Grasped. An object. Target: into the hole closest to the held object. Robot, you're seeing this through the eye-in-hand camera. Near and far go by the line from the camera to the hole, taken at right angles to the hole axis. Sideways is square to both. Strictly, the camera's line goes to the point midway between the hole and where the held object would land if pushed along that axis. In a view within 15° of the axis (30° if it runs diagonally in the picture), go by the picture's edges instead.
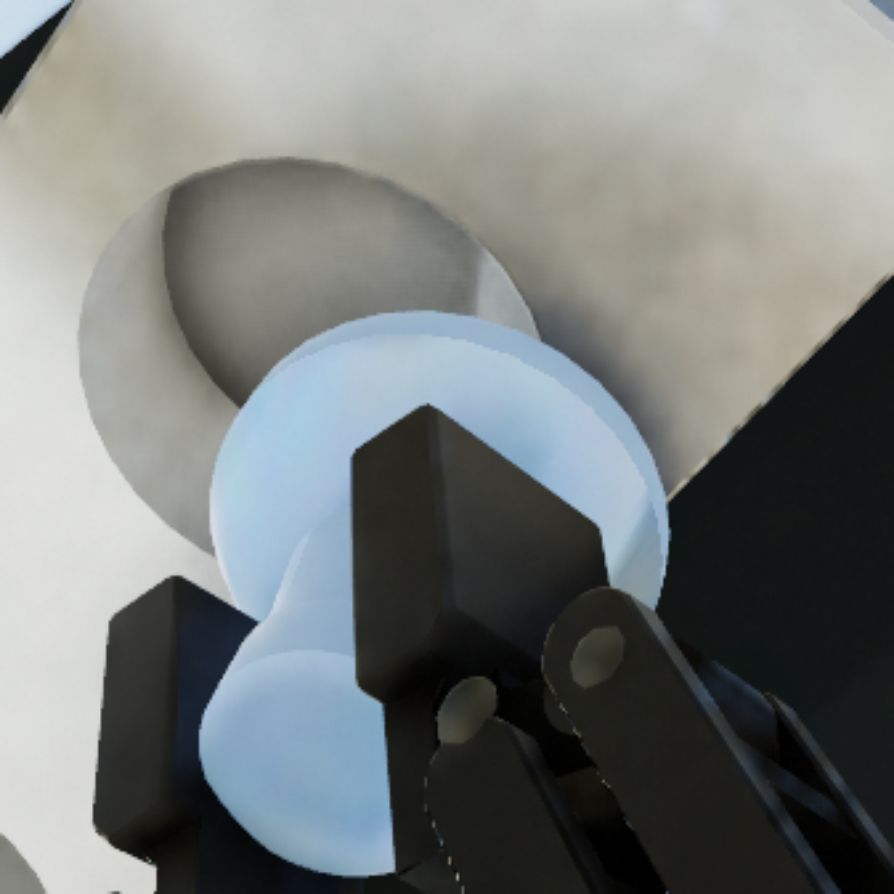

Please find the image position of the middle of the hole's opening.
[311, 387]

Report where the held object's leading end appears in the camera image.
[443, 518]

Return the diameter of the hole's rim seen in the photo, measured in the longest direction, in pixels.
490

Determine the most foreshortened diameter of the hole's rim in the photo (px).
414

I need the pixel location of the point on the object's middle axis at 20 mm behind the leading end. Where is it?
[378, 662]

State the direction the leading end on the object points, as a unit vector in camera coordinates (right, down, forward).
[0.20, -0.44, 0.87]

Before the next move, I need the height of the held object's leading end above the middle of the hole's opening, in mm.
0.8

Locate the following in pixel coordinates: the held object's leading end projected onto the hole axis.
[308, 391]

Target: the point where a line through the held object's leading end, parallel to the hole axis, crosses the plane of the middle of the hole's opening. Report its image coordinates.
[445, 513]

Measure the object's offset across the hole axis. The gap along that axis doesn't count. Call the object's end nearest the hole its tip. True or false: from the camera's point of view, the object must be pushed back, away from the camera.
False

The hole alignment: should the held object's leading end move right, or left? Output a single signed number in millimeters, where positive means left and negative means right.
13.6

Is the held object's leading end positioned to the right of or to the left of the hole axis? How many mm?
13.6 mm right
